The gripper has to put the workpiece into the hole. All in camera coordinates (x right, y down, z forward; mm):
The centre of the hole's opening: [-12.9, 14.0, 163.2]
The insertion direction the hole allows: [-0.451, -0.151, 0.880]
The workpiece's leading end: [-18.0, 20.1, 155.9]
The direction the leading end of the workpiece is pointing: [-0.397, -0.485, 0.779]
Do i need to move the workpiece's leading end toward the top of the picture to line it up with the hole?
Yes

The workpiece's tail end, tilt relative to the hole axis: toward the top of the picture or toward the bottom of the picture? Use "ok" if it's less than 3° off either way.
Down

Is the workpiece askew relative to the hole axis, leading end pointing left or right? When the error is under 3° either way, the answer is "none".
none

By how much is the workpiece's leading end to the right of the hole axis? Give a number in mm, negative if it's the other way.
-8.3
